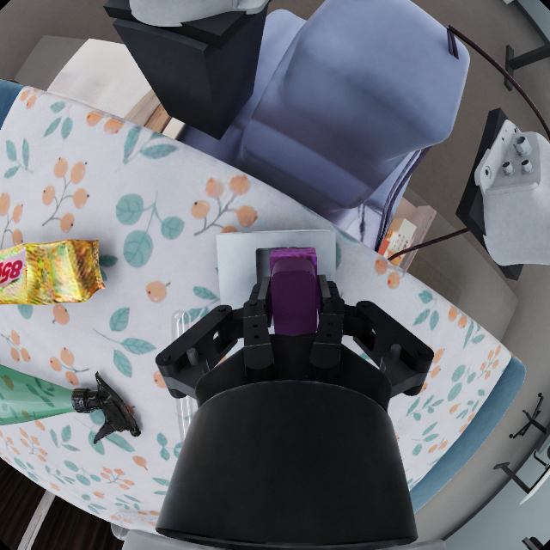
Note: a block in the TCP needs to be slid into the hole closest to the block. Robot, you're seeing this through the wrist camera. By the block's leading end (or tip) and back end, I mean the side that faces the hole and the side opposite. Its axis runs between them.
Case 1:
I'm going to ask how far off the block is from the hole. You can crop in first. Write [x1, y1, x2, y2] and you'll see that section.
[220, 200, 370, 350]
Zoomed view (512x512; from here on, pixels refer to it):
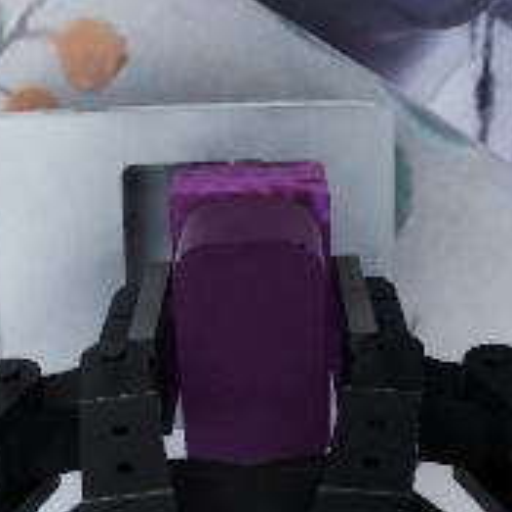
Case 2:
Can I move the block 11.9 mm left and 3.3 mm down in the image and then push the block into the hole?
Not yet. Swing the block's back end 13° right and 12° up in the image, pivoting on its leading end. Roll it 3° clockwise, as seen from its back end. Then make that move, and guide it straight in.
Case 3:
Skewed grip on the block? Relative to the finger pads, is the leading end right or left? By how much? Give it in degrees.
1° right
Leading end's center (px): [256, 294]
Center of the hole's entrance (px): [198, 299]
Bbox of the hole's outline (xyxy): [120, 159, 270, 433]
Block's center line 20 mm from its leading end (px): [255, 335]
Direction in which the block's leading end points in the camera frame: [0.08, -0.39, 0.92]
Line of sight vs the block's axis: 26°
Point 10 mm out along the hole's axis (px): [205, 310]
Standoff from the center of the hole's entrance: 10.2 mm
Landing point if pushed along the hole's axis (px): [247, 284]
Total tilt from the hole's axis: 18°
